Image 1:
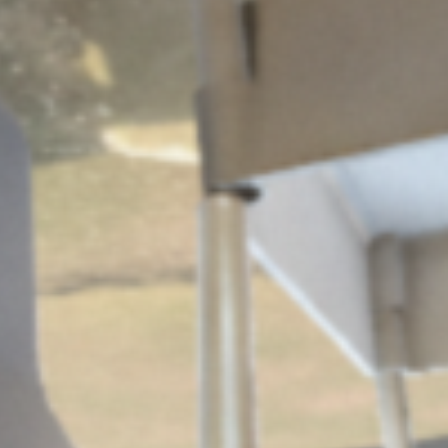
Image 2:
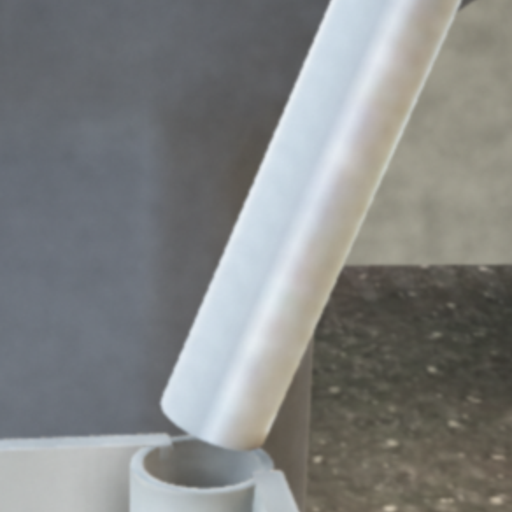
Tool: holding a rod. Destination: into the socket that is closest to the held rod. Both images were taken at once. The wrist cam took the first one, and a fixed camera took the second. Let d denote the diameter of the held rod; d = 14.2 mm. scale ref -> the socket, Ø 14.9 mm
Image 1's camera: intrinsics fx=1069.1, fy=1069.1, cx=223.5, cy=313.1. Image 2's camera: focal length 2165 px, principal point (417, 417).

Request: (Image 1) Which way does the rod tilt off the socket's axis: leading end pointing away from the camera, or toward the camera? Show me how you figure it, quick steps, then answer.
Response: If it were straight, the rod would be seen about 68° from end-on
It's seen about 47° from end-on
Its back end leans 68 - 47 = 21° toward the camera, so its leading end points away from the camera
Final answer: Away
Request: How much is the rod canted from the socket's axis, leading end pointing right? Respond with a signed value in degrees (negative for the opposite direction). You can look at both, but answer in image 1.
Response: 3
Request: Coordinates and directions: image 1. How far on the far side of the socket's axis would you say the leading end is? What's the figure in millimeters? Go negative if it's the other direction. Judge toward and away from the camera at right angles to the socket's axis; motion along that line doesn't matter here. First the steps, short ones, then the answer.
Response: Image 1: leading end at (222, 209), socket at (235, 196)
Image 2: leading end at (211, 423), socket at (202, 462)
Let g be the gap along the axis, d the offset away from image 1's camera, and s the offset to the right in image 1
s ≈ -4.1 mm
In image 1 it looks 3.3 mm out along the axis: 0.92 g + 0.39 d = 3.3
In image 2 it looks 1.1 mm across the axis (right is positive): -0.99 d - 0.13 s = 1.1
Solving: g = 3.8 mm, d = -0.6 mm
Final answer: -0.6
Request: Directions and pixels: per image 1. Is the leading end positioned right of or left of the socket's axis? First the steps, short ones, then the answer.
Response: Leading end at (222, 209), socket at (235, 196)
Gap along the axis ≈ 3.8 mm
Pushed straight in, it lands at (220, 196)
Its miss has a component of 14.7 px left
Scale that way ≈ 3.58 px/mm
Offset = 14.7 / 3.58 = 4.1 mm
Final answer: Left
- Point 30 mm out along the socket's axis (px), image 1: (246, 297)
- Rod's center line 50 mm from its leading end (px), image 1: (226, 357)
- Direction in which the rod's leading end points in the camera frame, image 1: [-0.02, -0.80, 0.60]
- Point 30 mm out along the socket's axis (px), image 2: (207, 240)
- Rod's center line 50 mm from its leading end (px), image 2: (365, 71)
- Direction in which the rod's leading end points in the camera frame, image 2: [-0.40, 0.86, 0.32]
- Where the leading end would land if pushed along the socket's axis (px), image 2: (211, 450)
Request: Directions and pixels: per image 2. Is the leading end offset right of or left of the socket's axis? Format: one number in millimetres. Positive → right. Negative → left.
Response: 1.1
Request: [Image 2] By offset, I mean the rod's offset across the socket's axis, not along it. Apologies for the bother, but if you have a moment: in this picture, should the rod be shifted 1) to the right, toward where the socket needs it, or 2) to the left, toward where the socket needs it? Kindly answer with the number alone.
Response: 2
